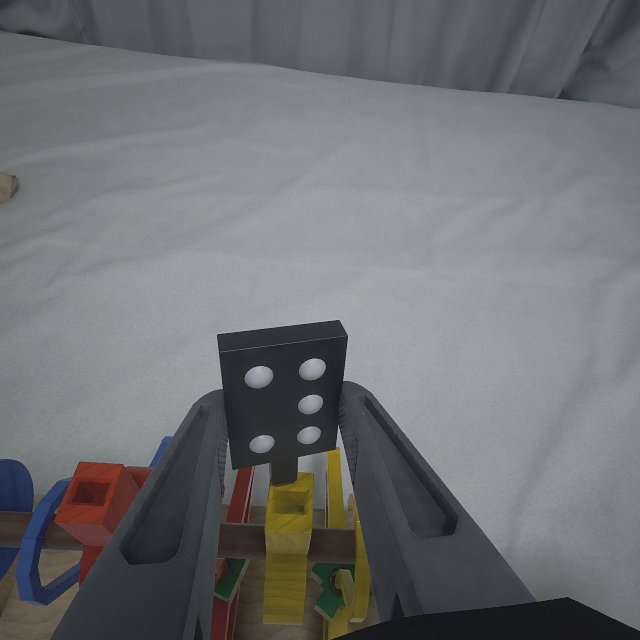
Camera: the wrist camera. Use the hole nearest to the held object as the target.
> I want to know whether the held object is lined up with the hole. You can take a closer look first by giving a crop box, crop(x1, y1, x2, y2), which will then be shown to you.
crop(210, 410, 350, 550)
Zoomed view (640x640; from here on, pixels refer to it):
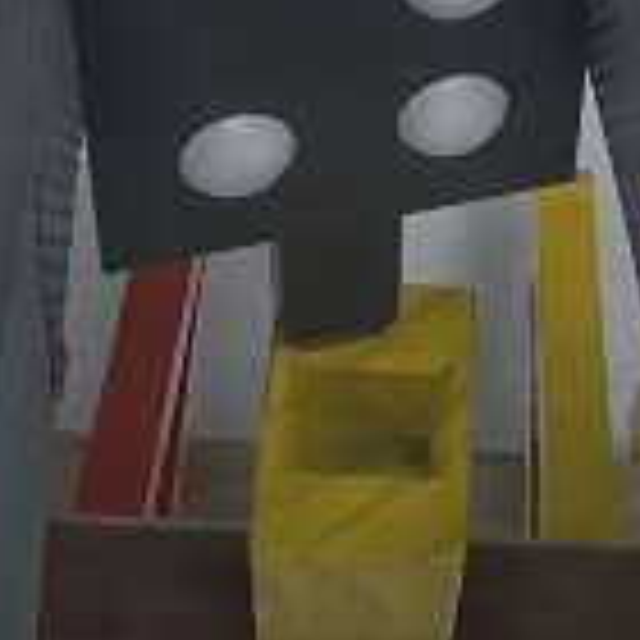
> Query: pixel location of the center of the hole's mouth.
[367, 412]
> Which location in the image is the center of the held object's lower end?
[335, 327]
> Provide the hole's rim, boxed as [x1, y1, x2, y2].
[287, 355, 444, 471]
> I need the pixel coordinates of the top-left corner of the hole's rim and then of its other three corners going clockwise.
[298, 355], [444, 363], [439, 471], [287, 463]
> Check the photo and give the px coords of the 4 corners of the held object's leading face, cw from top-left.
[278, 312], [379, 292], [391, 342], [289, 364]
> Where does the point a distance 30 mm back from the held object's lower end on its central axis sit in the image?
[335, 21]
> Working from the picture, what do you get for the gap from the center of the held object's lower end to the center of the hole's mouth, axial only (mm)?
2 mm
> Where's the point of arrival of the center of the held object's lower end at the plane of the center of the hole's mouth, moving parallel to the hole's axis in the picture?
[334, 340]
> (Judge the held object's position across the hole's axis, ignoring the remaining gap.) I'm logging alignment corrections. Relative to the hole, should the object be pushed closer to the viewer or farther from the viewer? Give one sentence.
It should be pushed closer to the viewer.
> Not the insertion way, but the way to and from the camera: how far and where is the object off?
5 mm too far from the camera
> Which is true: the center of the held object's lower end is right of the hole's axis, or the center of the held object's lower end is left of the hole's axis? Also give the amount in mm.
Left, 2 mm
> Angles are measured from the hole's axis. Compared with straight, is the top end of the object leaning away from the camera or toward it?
Away
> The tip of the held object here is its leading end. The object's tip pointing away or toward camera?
toward
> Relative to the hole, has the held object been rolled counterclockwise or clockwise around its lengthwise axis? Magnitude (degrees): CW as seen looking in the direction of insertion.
Counterclockwise, 16°
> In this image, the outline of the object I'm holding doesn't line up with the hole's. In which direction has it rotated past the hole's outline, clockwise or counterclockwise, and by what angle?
Counterclockwise, 16°.
